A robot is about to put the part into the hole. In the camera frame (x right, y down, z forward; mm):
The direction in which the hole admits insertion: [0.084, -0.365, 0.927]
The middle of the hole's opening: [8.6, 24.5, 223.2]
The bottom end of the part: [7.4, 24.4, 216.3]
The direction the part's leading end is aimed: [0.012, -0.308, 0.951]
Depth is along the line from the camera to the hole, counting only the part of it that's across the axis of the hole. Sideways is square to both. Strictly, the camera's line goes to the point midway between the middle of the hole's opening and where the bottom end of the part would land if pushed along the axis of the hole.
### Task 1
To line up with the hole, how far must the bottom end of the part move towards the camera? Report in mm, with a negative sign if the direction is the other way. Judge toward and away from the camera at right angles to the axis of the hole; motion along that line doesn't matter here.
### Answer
-2.6

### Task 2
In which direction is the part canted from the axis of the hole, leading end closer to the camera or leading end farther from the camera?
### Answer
farther

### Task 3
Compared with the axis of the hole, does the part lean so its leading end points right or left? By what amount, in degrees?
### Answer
left, 4°

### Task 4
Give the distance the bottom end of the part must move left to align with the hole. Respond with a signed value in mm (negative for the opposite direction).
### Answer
-0.9
